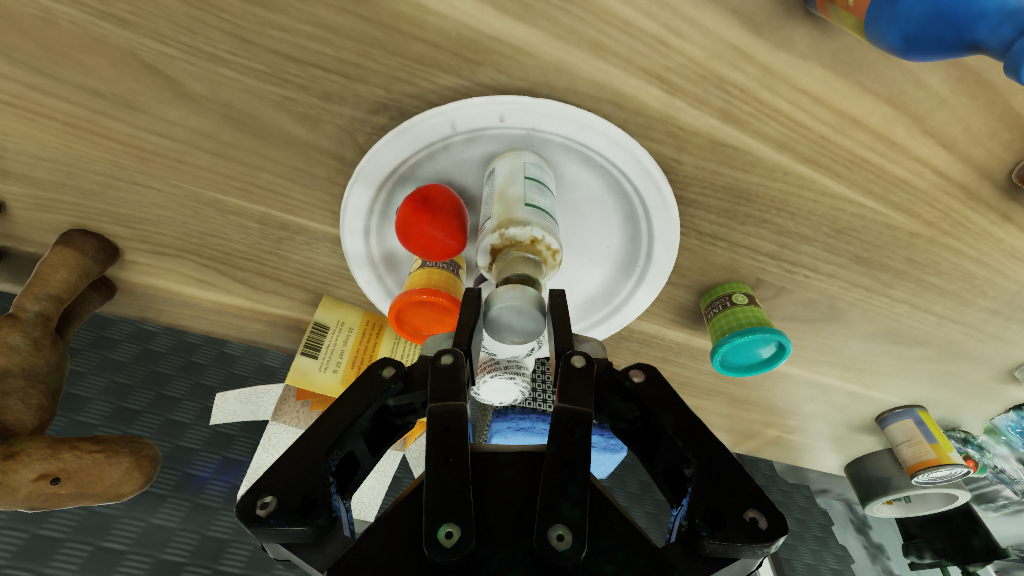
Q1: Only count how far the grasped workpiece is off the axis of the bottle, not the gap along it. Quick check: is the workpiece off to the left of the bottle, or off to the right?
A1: It's off to the left.
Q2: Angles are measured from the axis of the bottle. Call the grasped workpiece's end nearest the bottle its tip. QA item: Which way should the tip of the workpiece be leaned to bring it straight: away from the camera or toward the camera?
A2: The tip should be leaned 3° toward the camera.
